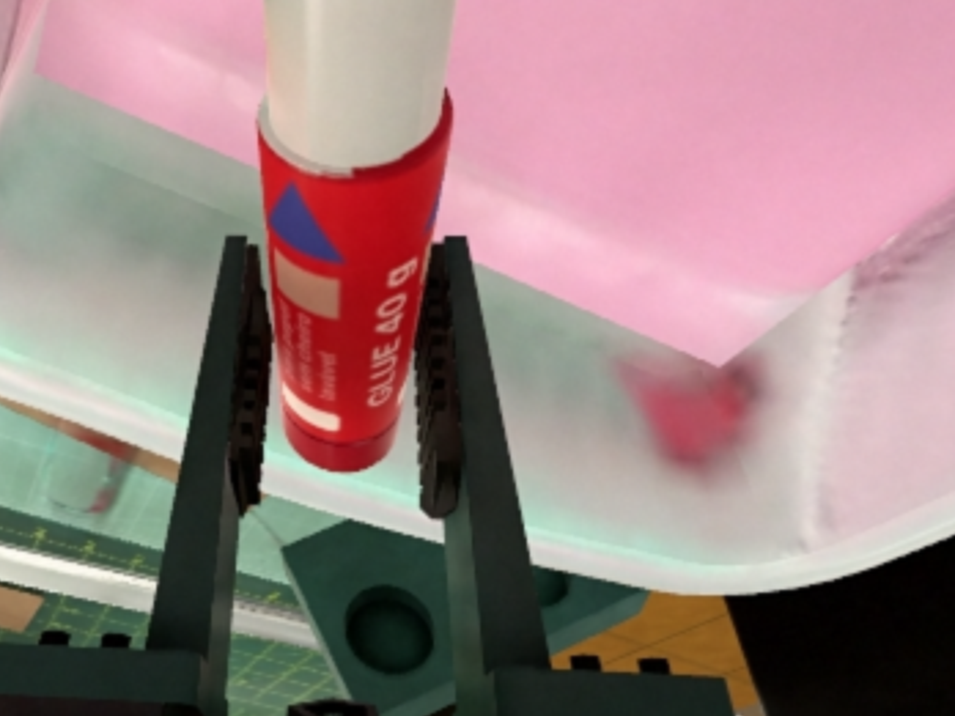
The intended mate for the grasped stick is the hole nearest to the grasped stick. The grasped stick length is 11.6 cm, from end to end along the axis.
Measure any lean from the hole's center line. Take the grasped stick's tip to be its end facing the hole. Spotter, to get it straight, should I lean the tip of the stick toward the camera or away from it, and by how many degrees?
Toward the camera, 9°
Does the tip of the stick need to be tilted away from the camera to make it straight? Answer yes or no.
no
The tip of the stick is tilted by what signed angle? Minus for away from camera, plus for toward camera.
-9°
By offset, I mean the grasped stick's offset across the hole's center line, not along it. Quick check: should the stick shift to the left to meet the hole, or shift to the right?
It should shift to the right.
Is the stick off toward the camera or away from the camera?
away from the camera
